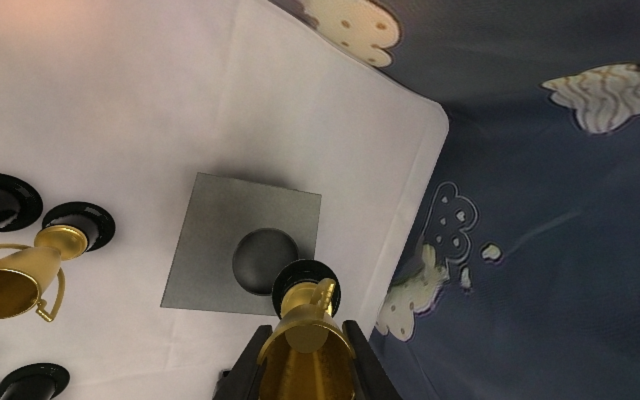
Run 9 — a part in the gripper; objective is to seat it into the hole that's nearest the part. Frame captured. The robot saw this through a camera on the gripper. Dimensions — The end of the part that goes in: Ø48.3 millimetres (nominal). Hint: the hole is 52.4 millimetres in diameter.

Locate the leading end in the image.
(306, 294)
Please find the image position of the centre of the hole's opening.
(267, 260)
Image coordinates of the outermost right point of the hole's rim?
(300, 260)
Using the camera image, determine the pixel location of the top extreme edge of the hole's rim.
(269, 227)
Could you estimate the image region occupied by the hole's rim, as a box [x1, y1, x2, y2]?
[232, 227, 300, 295]
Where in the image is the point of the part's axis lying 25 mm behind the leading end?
(306, 305)
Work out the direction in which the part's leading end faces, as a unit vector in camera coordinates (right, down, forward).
[-0.06, 0.14, 0.99]
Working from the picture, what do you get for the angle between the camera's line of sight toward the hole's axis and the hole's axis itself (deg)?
1
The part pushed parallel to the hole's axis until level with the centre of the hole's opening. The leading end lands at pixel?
(301, 290)
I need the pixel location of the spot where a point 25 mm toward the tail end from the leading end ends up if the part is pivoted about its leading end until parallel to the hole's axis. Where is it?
(314, 300)
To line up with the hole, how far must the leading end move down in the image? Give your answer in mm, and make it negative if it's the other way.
-22.6
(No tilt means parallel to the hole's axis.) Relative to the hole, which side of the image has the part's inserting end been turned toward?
Right
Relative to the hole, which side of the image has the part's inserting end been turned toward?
Right
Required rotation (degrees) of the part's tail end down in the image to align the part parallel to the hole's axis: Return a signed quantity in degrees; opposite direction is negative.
-6
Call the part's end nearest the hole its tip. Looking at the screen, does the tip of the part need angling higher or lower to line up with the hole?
Lower
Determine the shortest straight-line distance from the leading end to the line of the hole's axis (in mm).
35.7
